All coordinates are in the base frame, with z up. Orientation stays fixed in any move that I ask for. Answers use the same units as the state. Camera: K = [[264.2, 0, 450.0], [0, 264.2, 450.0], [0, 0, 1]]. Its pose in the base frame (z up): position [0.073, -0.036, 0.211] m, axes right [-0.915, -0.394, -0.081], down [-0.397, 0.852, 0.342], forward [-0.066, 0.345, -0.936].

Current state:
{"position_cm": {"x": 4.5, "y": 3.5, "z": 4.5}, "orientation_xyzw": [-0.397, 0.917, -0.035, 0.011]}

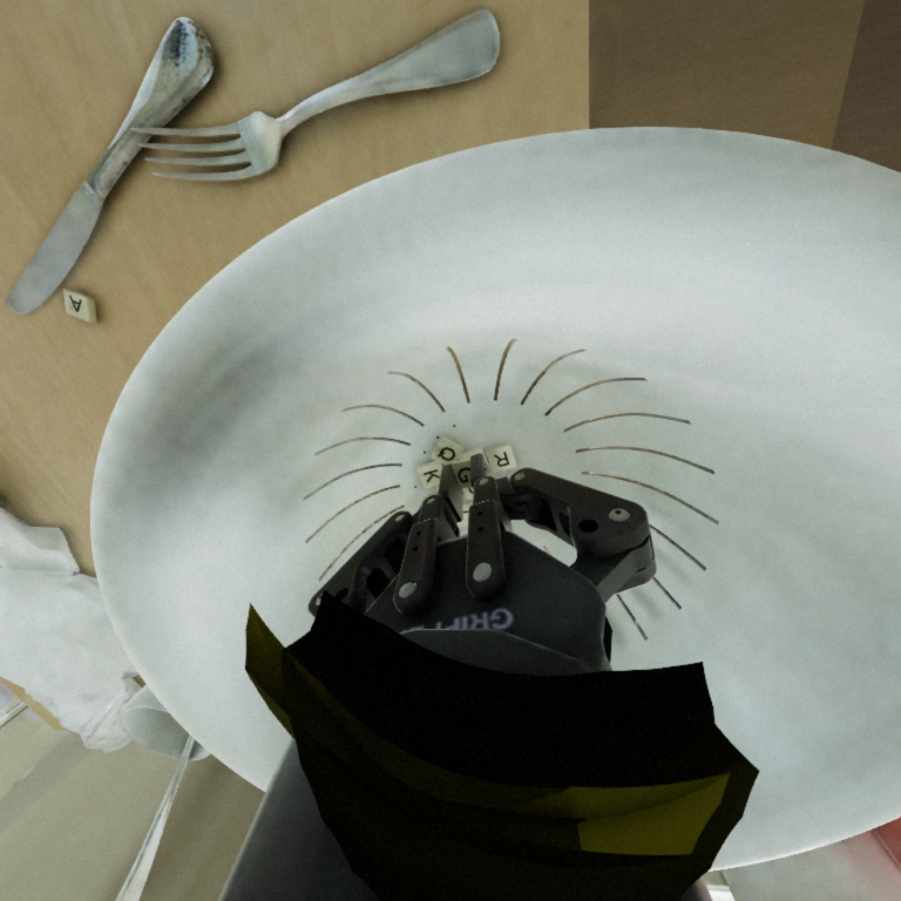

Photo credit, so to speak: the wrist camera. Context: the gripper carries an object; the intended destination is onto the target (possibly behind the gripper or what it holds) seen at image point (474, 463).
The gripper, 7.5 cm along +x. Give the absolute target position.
{"x": 12.0, "y": 3.5, "z": 4.5}
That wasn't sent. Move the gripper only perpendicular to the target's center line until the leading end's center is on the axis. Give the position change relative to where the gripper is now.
{"x": -0.5, "y": -0.1, "z": 0.0}
